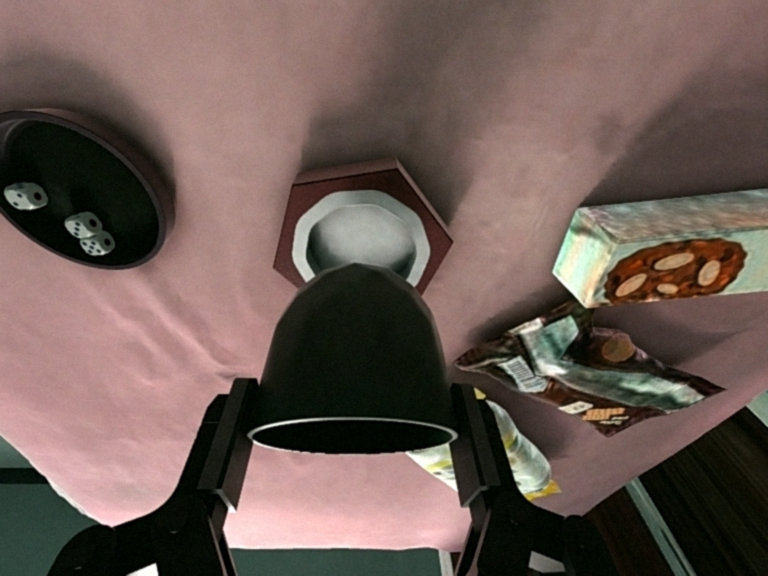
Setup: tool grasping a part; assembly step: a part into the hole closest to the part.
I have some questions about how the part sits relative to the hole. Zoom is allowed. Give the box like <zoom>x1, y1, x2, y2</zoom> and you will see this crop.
<zoom>140, 140, 500, 500</zoom>
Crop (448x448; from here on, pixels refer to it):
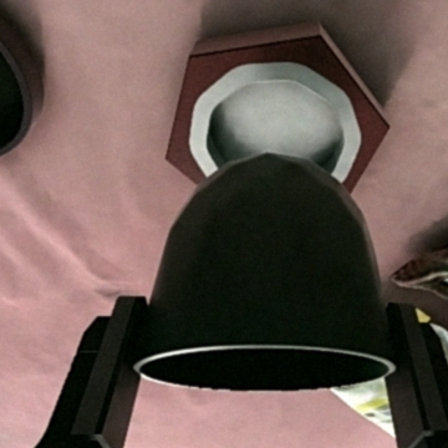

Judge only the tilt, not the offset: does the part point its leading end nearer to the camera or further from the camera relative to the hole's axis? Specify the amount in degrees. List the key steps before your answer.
Leading end at (273, 187)
50 mm back along its center line: (269, 313)
If it were straight, that would be at (269, 289)
The difference has a component of 31.3 px further from the camera
At about 1.96 px/mm, that's 31.3 / 1.96 = 16.0 mm
Its back end leans asin(16.0 / 50) = 19° that way, so its leading end points nearer to the camera
So: Nearer, 19°

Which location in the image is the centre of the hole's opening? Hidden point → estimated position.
(275, 144)

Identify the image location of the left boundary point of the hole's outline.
(205, 140)

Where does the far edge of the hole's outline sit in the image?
(273, 197)

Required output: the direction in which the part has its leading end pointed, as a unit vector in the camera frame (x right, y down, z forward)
[-0.01, -0.83, 0.56]

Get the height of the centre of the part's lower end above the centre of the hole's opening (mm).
30.6 mm

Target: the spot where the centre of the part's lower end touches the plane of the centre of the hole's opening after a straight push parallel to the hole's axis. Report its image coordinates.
(275, 146)

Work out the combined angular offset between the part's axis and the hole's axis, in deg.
19°
